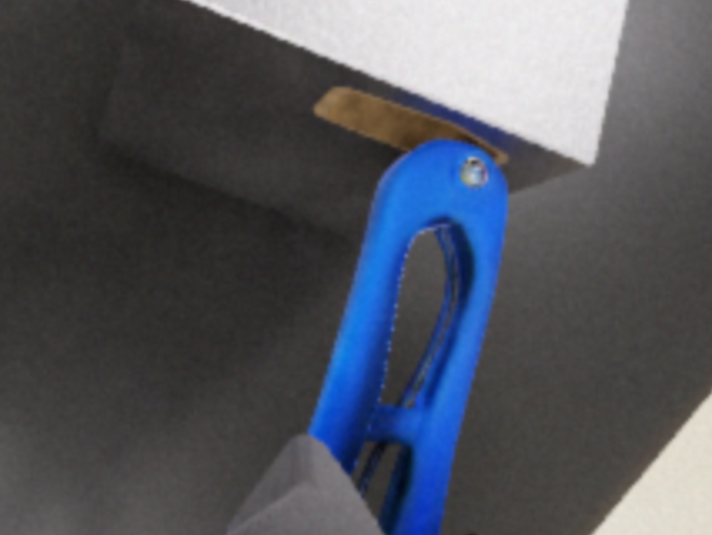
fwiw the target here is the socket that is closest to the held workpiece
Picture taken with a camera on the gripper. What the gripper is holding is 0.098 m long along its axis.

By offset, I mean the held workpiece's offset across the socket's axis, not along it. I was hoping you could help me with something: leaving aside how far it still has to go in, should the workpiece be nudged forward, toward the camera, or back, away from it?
back
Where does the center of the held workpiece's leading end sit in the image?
(459, 146)
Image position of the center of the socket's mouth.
(413, 132)
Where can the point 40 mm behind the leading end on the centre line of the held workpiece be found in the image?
(381, 444)
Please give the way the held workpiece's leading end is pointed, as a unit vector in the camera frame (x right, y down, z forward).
[0.26, -0.91, 0.34]
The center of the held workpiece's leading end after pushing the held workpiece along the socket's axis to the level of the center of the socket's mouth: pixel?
(461, 138)
